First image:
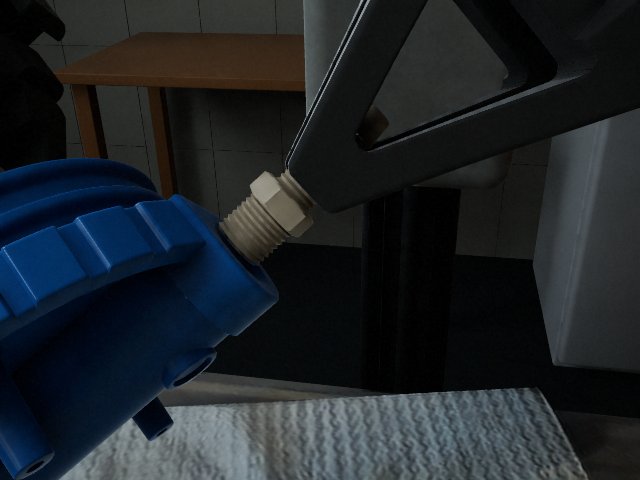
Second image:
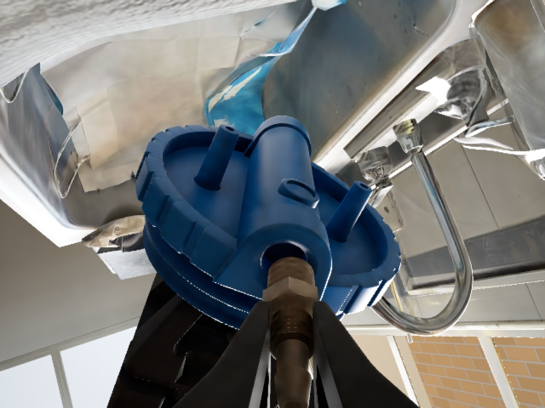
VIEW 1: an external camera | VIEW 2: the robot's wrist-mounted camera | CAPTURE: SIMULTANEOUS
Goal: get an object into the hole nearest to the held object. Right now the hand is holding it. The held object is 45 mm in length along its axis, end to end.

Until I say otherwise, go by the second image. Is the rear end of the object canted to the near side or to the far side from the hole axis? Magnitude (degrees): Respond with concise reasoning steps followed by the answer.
If it were straight, the object would be seen about 36° from end-on
It's seen about 38° from end-on
Its rear end leans 38 - 36 = 2° to the far side, so its leading end points to the near side
Final answer: far side, 2°
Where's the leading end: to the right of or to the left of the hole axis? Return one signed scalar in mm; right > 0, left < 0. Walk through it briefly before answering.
Leading end at (290, 274), hole at (284, 266)
Gap along the axis ≈ 0.8 mm
Pushed straight in, it lands at (290, 272)
Its miss has a component of 6.5 px right
Scale that way ≈ 3.42 px/mm
Offset = 6.5 / 3.42 = 1.9 mm
Final answer: 1.9
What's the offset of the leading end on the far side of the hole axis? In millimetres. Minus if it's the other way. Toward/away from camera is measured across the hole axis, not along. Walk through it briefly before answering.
The second image: leading end at (290, 274), hole at (284, 266)
The first image: leading end at (237, 245), hole at (241, 253)
Let g be the gap along the axis, d the offset away from the second image's camera, and s the offset to the right in the second image
s ≈ 1.9 mm
In the second image it looks 2.3 mm out along the axis: 0.57 g + 0.82 d - 0.01 s = 2.3
In the first image it looks 0.5 mm out along the axis: 0.99 g - 0.02 d - 0.15 s = 0.5
Solving: g = 0.8 mm, d = 2.2 mm
Final answer: 2.2
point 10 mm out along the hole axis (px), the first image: (273, 225)
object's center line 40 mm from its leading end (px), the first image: (366, 127)
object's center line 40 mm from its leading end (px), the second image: (293, 389)
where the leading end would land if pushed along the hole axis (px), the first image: (234, 248)
